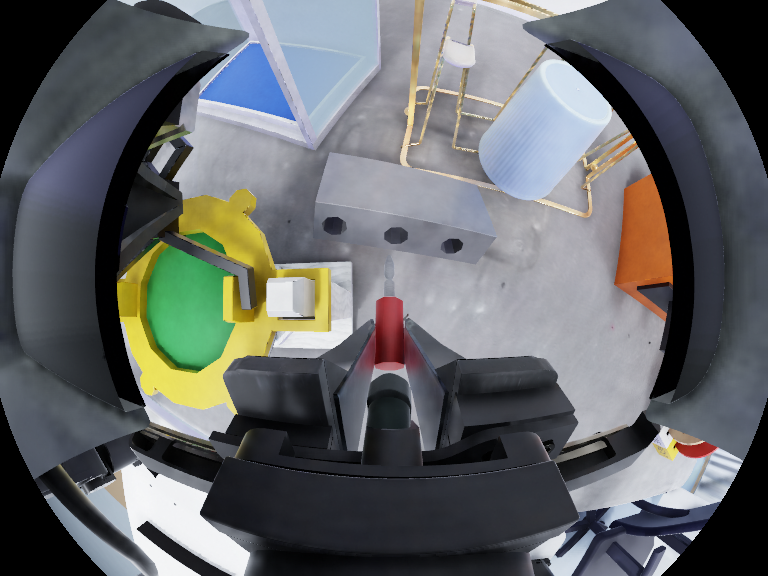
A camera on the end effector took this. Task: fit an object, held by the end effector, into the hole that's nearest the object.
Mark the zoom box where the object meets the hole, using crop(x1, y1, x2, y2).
crop(330, 200, 470, 340)
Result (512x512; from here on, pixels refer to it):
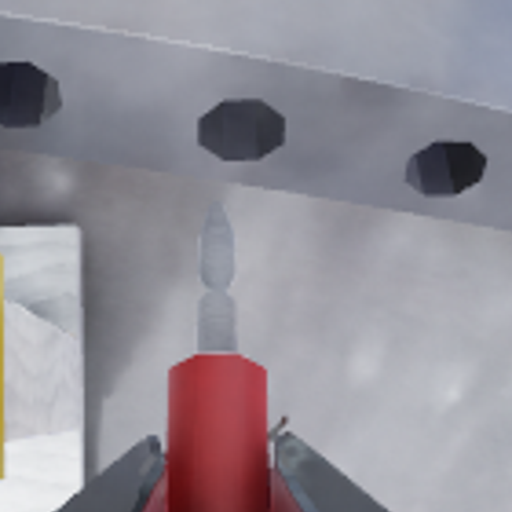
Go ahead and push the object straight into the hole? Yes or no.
No. Move the object 4.7 mm to the right and 1.7 mm away from the viewer. Then slide it straight in.
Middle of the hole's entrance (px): (241, 131)
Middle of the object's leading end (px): (216, 205)
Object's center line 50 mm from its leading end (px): (217, 490)
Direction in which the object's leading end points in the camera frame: [0.01, -0.84, 0.55]
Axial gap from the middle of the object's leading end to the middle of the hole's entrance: 18.4 mm
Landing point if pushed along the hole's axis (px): (214, 125)
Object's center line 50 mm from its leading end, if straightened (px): (223, 488)
